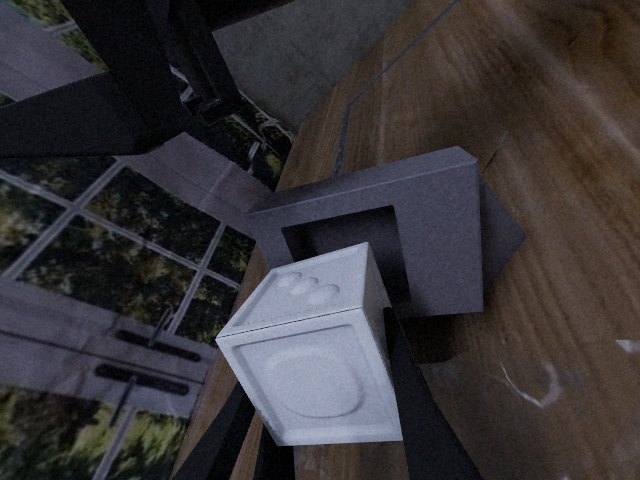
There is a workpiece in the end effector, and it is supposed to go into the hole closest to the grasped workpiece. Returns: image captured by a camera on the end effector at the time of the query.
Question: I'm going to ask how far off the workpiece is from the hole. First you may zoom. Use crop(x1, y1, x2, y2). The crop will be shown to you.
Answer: crop(180, 130, 530, 480)
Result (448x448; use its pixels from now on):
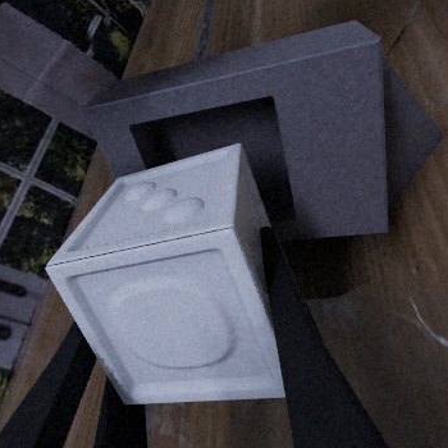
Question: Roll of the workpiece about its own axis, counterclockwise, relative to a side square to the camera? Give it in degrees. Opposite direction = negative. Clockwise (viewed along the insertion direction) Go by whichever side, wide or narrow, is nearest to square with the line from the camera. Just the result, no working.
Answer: 33
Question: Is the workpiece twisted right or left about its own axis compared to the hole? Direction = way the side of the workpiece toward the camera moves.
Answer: left
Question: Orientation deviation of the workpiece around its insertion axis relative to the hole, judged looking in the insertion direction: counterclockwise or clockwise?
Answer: counterclockwise
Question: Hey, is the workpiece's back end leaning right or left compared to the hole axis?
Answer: left
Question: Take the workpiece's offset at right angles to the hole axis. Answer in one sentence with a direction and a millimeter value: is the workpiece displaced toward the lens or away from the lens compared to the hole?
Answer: It is displaced 19 mm away from the lens.
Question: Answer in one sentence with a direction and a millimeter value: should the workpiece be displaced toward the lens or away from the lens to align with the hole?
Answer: It should be displaced 19 mm toward the lens.
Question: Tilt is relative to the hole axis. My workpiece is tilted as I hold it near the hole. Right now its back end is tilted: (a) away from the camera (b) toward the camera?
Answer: b
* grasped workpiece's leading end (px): (199, 218)
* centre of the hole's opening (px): (214, 173)
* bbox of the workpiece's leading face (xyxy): [116, 141, 283, 280]
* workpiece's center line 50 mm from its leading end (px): (172, 321)
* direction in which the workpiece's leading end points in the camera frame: [0.20, -0.35, 0.92]
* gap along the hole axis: 5 mm
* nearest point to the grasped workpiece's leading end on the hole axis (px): (213, 181)
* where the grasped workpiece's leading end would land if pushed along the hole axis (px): (200, 209)
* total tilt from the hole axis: 9°
